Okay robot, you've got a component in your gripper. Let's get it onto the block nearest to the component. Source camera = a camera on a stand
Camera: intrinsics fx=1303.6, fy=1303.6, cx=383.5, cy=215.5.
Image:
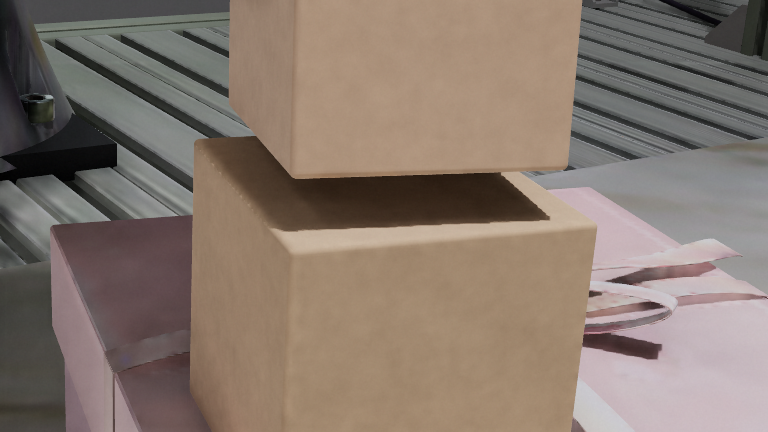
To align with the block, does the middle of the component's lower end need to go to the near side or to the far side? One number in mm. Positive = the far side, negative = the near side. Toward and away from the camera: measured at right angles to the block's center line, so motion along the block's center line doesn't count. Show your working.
Bottom at (385, 136), block at (383, 177)
Gap along the axis ≈ 6.5 mm
Pushed straight on, it lands at (382, 175)
Its miss has a component of 1.5 px to the far side
Scale that way ≈ 1.96 px/mm
Offset = 1.5 / 1.96 = 0.8 mm
Answer: -0.8
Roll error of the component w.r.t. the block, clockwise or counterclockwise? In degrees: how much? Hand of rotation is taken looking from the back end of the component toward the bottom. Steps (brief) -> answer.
Across its bottom, its midline runs from (255, 139) to (507, 133)
Matched to the block, that would run from (259, 142) to (501, 131)
So it's rolled about 6° clockwise
Answer: 6 deg clockwise
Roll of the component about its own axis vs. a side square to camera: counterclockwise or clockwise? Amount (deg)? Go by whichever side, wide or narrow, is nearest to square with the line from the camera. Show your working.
Across its bottom, its midline runs from (255, 139) to (507, 133)
Square to the camera, that would run from (253, 130) to (516, 142)
So it's rolled about 17° counterclockwise
Answer: 17 deg counterclockwise
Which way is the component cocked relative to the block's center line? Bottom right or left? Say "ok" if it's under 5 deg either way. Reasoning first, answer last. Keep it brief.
Bottom at (385, 136)
20 mm back along its center line: (391, 9)
If it were straight, that would be at (393, 11)
The difference has a component of 2.8 px left
At about 6.53 px/mm, that's 2.8 / 6.53 = 0.4 mm
Its back end leans asin(0.4 / 20) = 1° that way, so its bottom points right
Answer: ok
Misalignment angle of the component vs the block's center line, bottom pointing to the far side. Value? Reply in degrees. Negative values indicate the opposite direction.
-3
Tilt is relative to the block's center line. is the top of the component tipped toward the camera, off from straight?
no
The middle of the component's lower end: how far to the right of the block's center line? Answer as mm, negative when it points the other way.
-0.2
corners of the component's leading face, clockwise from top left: (227, 106), (456, 103), (569, 171), (291, 180)
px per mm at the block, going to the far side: 2.0
